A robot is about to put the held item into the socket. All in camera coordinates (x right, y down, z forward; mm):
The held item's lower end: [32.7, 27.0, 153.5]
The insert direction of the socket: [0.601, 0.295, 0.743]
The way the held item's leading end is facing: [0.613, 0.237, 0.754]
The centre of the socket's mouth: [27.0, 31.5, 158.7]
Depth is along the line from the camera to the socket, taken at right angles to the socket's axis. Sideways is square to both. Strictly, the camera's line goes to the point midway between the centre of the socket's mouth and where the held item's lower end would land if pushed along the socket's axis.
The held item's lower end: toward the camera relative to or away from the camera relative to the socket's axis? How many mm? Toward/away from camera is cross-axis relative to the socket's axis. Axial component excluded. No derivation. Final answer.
Toward, 6.9 mm

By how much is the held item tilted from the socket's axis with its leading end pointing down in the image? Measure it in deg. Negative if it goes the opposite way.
-3

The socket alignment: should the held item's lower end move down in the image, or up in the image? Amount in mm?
Down, 5.5 mm
